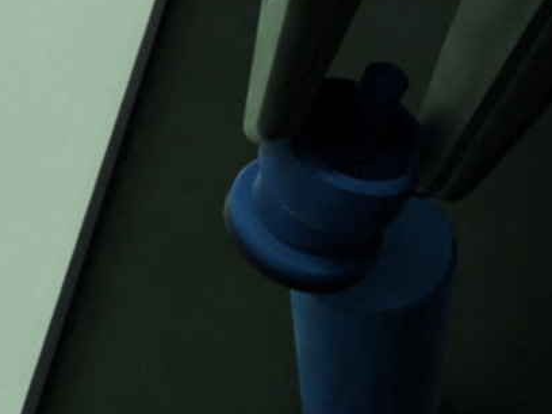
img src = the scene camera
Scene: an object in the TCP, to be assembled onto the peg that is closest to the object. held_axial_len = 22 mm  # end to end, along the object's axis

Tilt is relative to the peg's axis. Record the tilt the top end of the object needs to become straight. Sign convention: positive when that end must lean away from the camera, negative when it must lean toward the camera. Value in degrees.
-9°

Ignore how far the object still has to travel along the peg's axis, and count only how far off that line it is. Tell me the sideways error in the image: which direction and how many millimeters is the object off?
Left, 6.5 mm

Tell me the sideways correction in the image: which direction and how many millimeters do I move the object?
Right, 6.5 mm

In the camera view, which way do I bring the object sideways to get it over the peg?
To the right

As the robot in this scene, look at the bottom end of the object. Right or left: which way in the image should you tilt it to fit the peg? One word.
right

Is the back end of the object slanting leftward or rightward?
It slants rightward.

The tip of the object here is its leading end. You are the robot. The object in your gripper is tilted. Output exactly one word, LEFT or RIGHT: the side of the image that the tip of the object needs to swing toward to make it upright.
RIGHT

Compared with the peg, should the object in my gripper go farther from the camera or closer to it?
It should go farther from the camera.

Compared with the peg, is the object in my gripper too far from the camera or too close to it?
It's too close to the camera.
